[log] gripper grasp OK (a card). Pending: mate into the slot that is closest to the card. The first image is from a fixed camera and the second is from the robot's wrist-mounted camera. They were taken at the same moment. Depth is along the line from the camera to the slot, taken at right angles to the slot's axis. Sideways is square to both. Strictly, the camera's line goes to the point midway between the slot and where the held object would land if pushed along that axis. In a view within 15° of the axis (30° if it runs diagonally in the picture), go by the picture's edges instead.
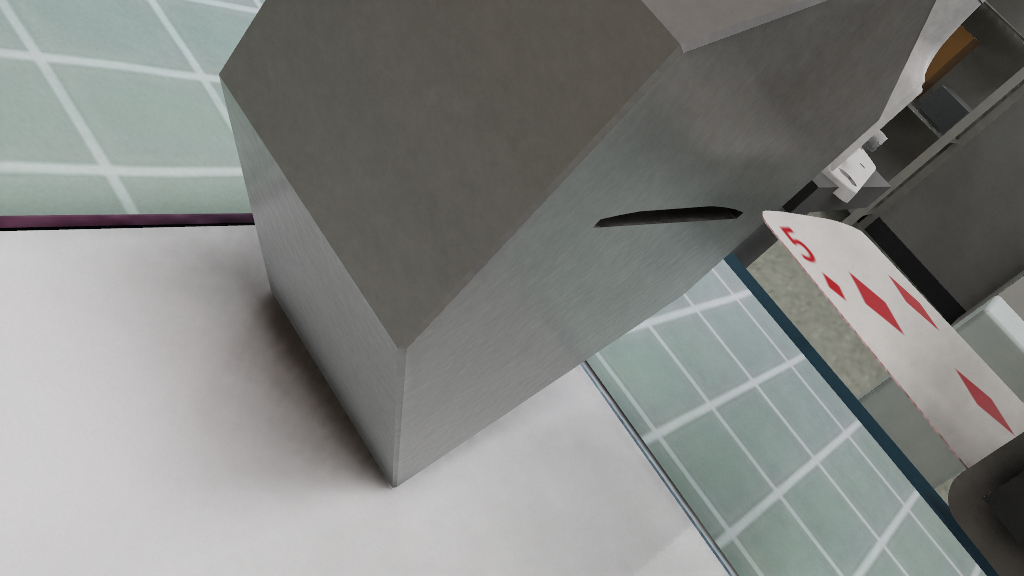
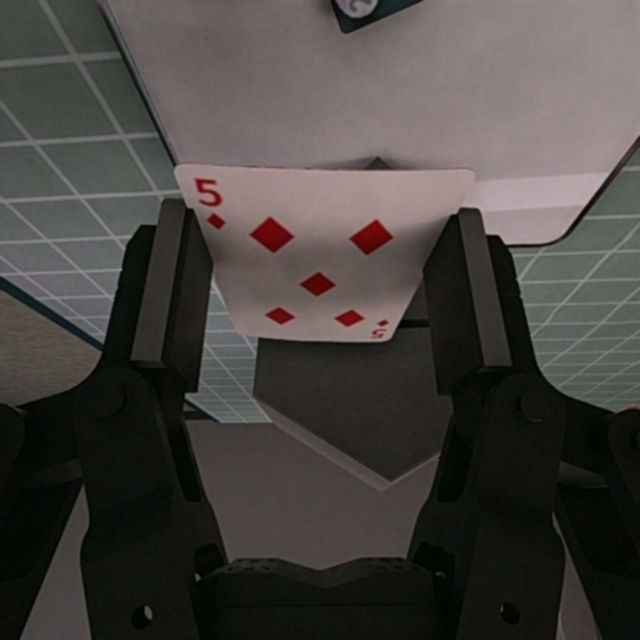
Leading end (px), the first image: (818, 220)
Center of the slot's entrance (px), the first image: (683, 214)
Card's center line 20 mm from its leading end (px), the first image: (889, 301)
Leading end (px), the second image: (313, 339)
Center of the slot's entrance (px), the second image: (384, 324)
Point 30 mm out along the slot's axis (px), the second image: (391, 286)
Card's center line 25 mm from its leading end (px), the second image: (315, 310)
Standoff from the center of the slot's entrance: 11.3 mm
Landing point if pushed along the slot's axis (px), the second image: (315, 350)
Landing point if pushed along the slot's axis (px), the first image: (779, 176)
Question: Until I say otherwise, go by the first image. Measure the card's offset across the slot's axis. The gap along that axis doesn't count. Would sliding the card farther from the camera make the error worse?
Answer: Yes
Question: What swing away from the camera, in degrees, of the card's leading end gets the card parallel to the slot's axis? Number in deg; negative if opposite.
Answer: -7
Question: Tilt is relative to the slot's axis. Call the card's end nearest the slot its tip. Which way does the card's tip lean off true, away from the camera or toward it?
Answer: Away
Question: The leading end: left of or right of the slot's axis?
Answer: Right
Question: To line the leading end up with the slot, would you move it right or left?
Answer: Left
